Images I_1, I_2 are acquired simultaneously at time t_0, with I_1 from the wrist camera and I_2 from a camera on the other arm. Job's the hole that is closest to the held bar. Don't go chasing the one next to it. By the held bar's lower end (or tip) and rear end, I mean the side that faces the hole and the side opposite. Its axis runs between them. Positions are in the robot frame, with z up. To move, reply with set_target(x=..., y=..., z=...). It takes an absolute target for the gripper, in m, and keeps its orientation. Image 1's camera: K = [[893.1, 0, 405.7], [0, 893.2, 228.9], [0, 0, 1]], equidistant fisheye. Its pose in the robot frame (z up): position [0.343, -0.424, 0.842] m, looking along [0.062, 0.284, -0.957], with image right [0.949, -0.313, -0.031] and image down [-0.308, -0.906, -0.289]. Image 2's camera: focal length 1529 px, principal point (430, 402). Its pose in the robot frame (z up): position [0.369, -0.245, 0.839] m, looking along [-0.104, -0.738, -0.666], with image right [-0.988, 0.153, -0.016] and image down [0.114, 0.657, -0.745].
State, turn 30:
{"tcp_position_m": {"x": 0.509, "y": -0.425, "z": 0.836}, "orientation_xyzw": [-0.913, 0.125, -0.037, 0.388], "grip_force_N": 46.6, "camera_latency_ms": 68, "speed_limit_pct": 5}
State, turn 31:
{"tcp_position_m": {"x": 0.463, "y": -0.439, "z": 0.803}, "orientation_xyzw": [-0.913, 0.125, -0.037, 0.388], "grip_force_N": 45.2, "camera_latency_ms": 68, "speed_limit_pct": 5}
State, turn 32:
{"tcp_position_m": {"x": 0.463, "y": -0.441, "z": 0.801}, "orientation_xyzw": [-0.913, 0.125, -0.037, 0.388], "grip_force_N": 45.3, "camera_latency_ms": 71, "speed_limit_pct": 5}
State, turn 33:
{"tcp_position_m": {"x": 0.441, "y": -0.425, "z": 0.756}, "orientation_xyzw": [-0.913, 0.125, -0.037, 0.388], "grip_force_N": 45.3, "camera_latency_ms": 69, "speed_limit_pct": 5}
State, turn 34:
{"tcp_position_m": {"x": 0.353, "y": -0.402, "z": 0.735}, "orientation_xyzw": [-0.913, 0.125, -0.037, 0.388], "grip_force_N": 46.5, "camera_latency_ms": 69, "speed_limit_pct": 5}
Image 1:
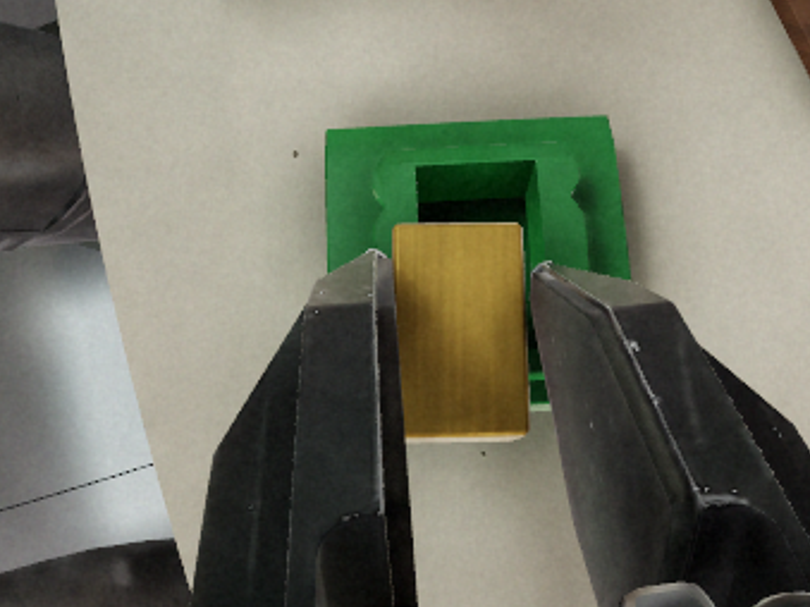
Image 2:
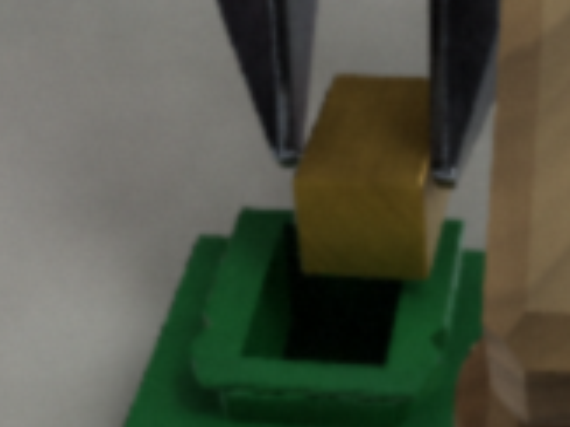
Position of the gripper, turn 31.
{"x": 0.463, "y": -0.439, "z": 0.803}
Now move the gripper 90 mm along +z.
set_target(x=0.353, y=-0.402, z=0.825)
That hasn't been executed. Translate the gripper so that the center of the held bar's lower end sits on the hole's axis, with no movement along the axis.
set_target(x=0.361, y=-0.391, z=0.735)
